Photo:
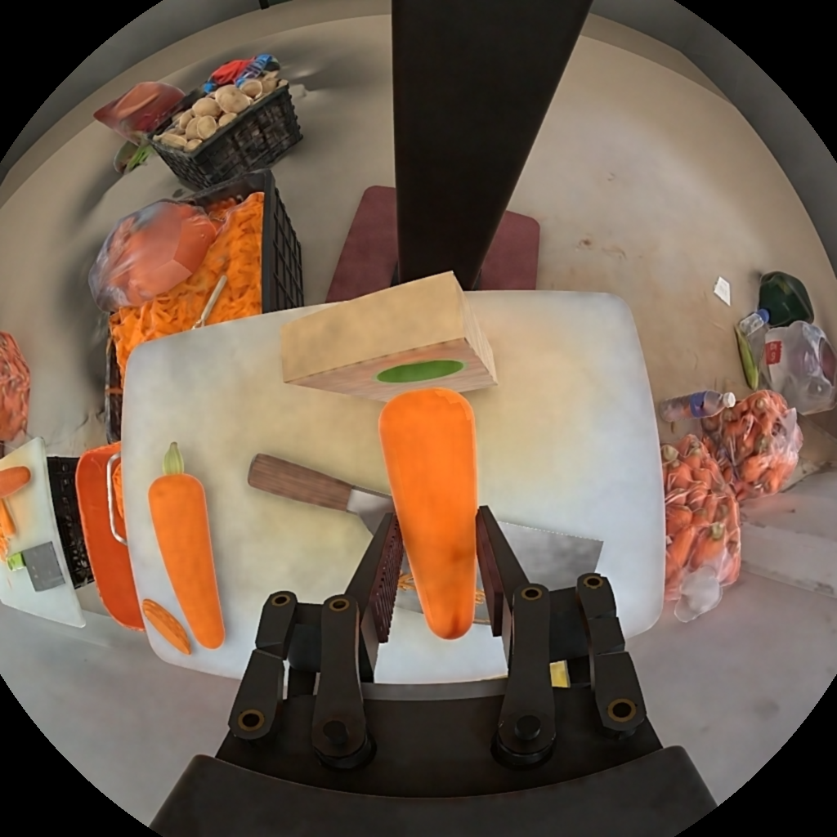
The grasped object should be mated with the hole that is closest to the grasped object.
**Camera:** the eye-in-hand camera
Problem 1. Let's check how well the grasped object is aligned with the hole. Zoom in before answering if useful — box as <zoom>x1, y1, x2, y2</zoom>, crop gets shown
<zoom>170, 260, 690, 780</zoom>
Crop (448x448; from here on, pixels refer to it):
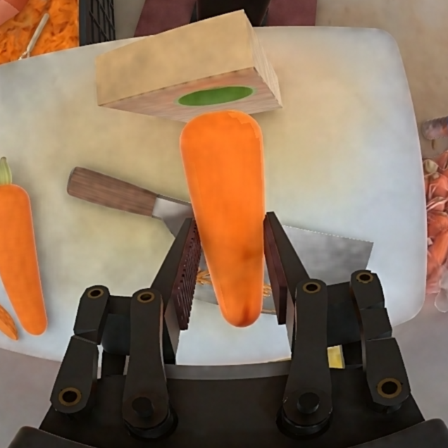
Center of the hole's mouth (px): [215, 97]
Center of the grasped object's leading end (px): [217, 111]
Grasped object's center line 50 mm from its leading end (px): [228, 199]
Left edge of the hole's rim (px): [178, 102]
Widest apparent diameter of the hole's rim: 76 px
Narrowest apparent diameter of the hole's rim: 16 px
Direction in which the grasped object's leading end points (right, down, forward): [-0.13, -0.99, -0.07]
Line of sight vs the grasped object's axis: 89°
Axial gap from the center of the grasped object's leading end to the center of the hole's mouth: 10.1 mm
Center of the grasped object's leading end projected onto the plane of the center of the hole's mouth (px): [214, 93]

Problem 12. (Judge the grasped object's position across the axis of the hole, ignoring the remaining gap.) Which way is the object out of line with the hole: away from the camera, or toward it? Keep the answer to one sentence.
It is out of line toward the camera.

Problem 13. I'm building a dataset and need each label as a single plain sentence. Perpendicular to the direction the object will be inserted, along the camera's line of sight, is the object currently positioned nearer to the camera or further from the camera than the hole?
It is positioned nearer to the camera.

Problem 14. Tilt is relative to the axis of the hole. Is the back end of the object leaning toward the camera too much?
No

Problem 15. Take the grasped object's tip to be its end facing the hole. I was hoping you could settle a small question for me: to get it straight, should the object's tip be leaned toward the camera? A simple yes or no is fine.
No

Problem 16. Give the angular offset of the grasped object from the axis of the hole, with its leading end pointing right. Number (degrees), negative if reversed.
1
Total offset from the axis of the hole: 8.7 mm
